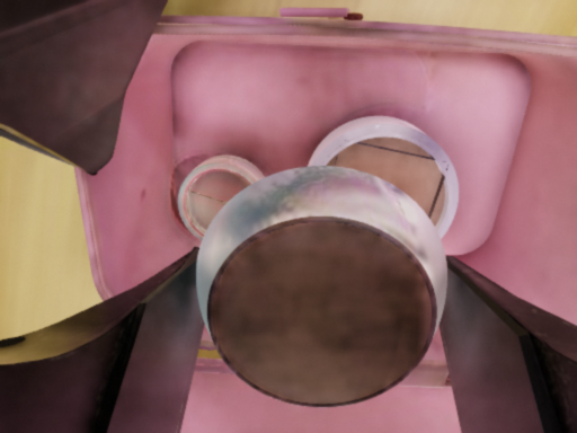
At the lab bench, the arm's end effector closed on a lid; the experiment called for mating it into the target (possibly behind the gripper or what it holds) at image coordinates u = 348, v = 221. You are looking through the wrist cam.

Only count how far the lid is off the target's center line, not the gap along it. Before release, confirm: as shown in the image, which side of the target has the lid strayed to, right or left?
Left

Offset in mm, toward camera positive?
-11.5 mm

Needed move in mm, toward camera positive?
11.5 mm

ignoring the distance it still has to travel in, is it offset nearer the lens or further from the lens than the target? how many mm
further from the lens, 11.5 mm
